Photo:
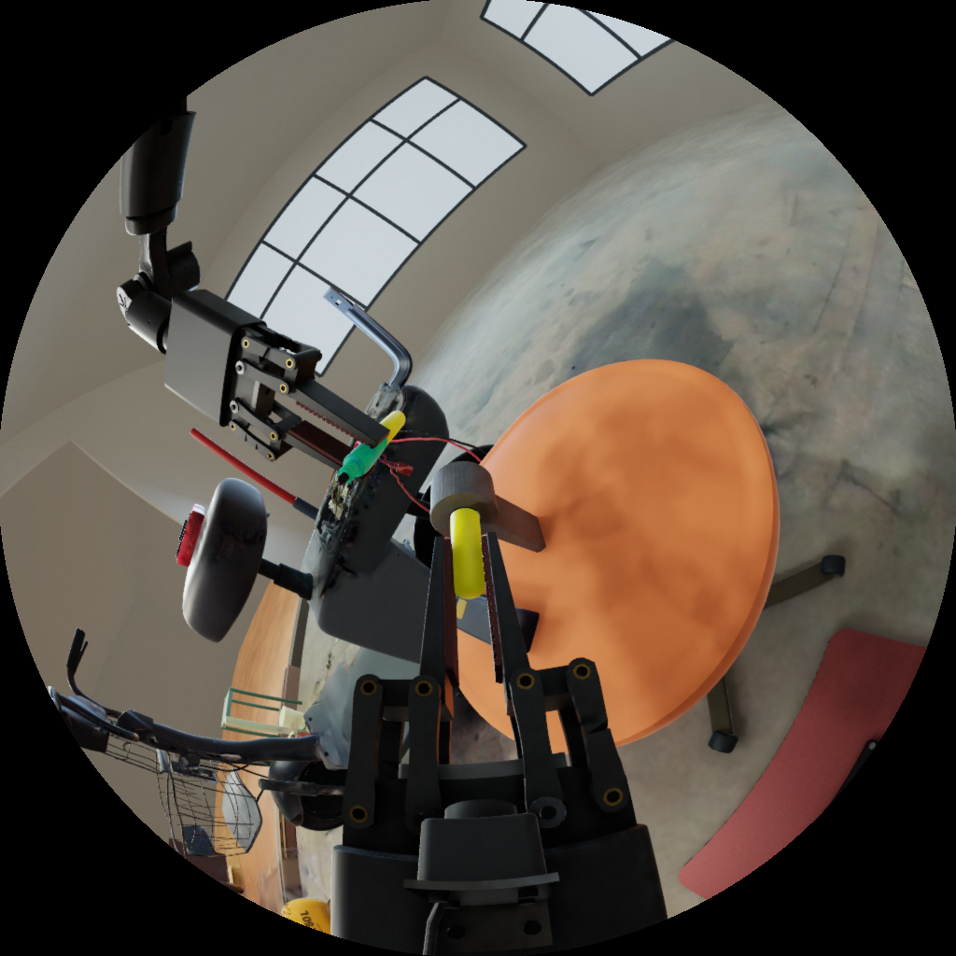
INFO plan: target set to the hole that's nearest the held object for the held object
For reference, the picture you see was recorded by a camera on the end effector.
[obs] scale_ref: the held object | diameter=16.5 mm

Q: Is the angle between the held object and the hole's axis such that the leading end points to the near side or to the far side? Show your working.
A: Leading end at (464,516)
30 mm back along its center line: (467,561)
If it were straight, that would be at (467,559)
The difference has a component of 3.1 px to the far side
At about 1.16 px/mm, that's 3.1 / 1.16 = 2.7 mm
Its rear end leans asin(2.7 / 30) = 5° that way, so its leading end points to the near side
=> Near side

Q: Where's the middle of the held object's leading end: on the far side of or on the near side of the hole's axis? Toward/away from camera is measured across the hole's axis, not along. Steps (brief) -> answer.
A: Leading end at (464,516), hole at (464,517)
Gap along the axis ≈ 4.0 mm
Pushed straight in, it lands at (464,512)
Its miss has a component of 5.9 px to the near side
Scale that way ≈ 1.2 px/mm
Offset = 5.9 / 1.2 = 4.9 mm
=> Near side
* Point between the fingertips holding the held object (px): (467,554)
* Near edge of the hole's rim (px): (463,506)
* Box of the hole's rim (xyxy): [448, 506, 480, 528]
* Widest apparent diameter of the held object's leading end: 29 px
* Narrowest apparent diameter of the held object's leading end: 18 px
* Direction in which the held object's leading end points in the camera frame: [-0.08, -0.70, 0.71]
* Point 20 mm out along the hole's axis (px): (466,544)
